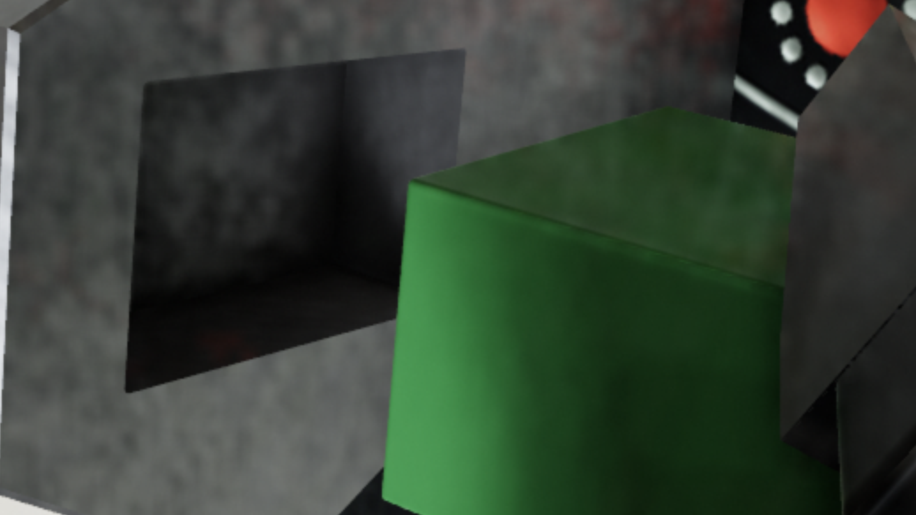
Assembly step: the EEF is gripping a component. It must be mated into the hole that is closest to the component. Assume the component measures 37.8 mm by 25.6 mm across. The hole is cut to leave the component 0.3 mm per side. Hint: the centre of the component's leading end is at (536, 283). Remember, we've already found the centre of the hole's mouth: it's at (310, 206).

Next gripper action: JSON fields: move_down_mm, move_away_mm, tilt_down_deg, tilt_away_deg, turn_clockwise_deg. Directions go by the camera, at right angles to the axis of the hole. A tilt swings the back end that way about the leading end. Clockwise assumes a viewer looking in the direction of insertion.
{"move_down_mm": -0.2, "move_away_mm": -4.2, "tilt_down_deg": 1, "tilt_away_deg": -5, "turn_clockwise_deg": 2}
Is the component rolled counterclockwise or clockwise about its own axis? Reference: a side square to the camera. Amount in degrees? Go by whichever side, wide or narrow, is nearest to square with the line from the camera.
23° counterclockwise
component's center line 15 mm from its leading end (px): (689, 333)
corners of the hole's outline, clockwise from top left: (143, 81), (466, 47), (443, 305), (124, 394)
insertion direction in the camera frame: [-0.80, -0.17, 0.57]
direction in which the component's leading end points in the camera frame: [-0.85, -0.19, 0.49]
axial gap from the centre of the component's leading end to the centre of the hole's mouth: 23.4 mm
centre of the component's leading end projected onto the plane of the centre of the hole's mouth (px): (340, 218)
